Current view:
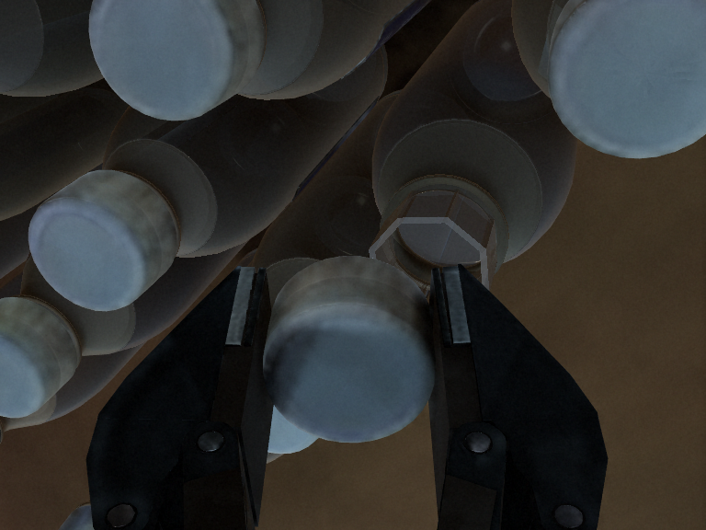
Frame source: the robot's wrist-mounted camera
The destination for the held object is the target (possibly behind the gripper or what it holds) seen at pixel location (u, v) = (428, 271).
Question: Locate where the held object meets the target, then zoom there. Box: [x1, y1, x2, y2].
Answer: [190, 170, 550, 530]
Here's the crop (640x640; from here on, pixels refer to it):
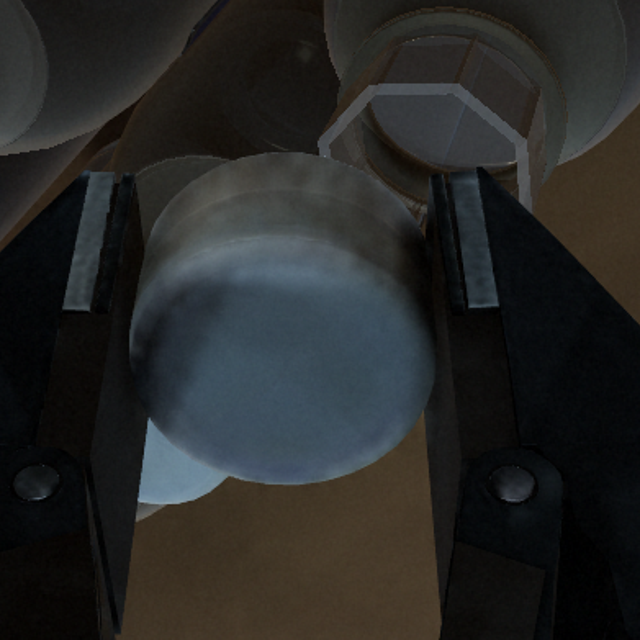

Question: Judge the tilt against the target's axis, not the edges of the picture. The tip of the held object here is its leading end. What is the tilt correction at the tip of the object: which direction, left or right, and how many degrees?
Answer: Right, 14°

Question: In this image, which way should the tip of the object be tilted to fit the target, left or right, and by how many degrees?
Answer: Right, 14 degrees

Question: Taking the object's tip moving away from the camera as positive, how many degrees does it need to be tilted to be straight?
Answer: -6°

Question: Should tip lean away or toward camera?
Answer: toward

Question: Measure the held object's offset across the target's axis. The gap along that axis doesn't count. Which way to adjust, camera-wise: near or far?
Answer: Near.

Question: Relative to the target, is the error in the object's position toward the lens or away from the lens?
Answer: Away from the lens

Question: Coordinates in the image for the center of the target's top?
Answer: [424, 179]

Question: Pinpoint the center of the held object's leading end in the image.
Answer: [287, 275]

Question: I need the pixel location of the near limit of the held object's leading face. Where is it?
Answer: [335, 156]

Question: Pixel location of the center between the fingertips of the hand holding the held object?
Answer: [285, 276]

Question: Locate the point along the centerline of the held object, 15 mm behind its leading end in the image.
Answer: [283, 356]

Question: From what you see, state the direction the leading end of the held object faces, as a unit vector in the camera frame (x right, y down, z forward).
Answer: [0.03, -0.48, 0.88]

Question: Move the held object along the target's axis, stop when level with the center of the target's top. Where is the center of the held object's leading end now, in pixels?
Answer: [325, 201]
